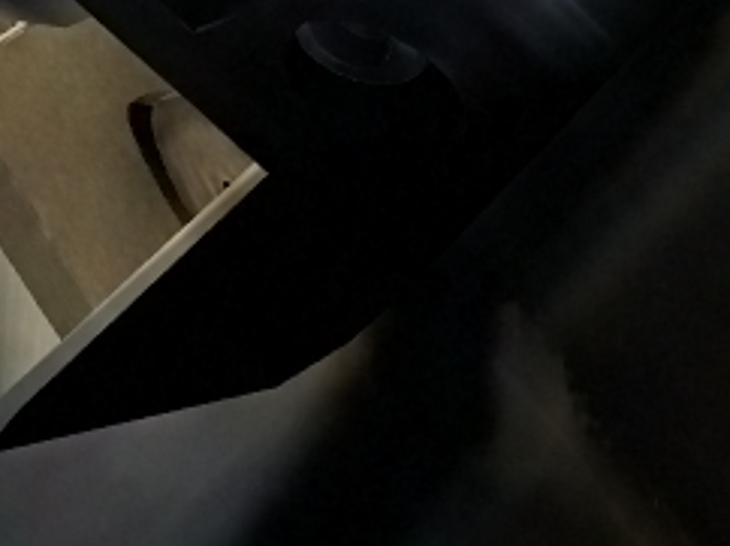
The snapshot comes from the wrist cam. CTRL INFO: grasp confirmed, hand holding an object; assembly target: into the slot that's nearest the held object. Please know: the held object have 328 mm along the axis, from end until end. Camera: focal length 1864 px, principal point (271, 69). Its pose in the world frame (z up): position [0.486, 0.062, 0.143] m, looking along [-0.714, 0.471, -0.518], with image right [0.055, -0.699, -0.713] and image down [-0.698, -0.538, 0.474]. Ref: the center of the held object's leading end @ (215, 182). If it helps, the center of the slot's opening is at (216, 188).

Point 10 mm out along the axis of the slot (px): (253, 179)
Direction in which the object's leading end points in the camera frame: [-0.31, 0.08, 0.95]
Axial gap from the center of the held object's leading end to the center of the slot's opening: 2.7 mm
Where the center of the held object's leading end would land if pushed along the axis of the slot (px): (205, 185)

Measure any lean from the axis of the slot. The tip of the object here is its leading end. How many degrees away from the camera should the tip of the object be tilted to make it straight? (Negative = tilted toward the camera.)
-13°

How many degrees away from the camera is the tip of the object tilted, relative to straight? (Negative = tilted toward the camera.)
13°

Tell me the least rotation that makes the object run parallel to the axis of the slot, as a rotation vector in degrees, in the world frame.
[9, 10, -1]

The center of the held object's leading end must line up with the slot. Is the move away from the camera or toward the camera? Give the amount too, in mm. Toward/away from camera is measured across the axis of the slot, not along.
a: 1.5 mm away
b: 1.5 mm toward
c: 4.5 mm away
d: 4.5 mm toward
a

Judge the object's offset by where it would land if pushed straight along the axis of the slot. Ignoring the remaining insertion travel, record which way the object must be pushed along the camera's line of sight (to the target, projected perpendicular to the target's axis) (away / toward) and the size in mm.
Away, 1.5 mm

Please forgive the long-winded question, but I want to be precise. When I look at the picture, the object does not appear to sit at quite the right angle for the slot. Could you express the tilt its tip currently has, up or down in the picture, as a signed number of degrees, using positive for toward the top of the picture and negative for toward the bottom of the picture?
+3°

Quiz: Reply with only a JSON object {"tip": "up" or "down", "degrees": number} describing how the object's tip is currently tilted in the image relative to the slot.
{"tip": "up", "degrees": 3}

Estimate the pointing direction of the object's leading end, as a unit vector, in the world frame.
[-0.75, 0.62, -0.23]

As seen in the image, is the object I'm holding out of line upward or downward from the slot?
upward

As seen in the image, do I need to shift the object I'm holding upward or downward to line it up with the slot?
downward

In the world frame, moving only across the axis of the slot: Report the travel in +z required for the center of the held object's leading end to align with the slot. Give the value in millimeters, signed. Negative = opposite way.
-1.2
